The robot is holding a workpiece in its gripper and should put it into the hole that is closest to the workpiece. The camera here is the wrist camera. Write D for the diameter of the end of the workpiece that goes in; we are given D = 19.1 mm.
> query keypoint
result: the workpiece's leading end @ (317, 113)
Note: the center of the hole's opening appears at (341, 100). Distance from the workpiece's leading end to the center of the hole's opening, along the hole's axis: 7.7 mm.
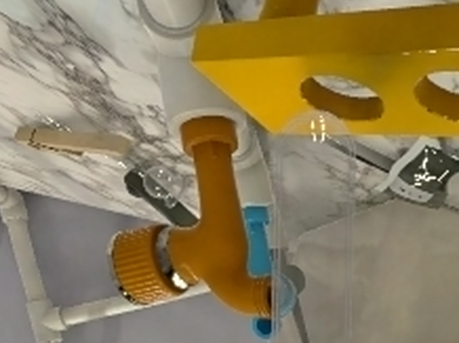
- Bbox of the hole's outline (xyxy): [299, 76, 383, 121]
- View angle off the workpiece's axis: 67°
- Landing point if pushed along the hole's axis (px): (323, 83)
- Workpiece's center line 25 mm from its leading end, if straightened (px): (295, 213)

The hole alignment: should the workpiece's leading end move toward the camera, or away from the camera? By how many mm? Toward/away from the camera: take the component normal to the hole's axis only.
6.3 mm away

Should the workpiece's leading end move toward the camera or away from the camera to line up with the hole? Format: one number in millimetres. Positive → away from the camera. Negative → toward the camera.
+6.3

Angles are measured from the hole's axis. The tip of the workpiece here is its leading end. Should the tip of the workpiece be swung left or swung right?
It should be swung right.

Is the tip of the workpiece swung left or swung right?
It's swung left.
